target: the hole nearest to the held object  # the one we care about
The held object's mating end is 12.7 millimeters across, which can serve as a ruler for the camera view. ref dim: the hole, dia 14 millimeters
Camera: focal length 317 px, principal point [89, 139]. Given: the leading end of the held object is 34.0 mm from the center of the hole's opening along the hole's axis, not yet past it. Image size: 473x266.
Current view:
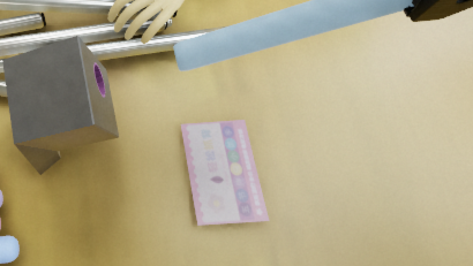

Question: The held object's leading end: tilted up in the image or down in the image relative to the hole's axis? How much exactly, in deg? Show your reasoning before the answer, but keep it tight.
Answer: Leading end at [176, 58]
50 mm back along its center line: [310, 18]
If it were straight, that would be at [308, 21]
The difference has a component of 2.4 px up in the image
At about 2.7 px/mm, that's 2.4 / 2.7 = 0.9 mm
Its rear end leans asin(0.9 / 50) = 1° that way, so its leading end points down in the image
=> Down, 1°
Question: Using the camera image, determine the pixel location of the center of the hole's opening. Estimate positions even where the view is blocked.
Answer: [99, 80]
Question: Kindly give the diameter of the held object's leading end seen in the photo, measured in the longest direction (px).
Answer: 28 px
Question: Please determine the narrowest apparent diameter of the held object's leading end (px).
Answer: 1 px
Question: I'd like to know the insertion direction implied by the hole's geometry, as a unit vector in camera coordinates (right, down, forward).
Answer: [-0.94, 0.21, 0.28]
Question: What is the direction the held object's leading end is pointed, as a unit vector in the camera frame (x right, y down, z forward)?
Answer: [-0.92, 0.21, 0.33]
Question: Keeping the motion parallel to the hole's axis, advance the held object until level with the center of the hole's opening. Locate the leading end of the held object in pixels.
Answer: [100, 79]
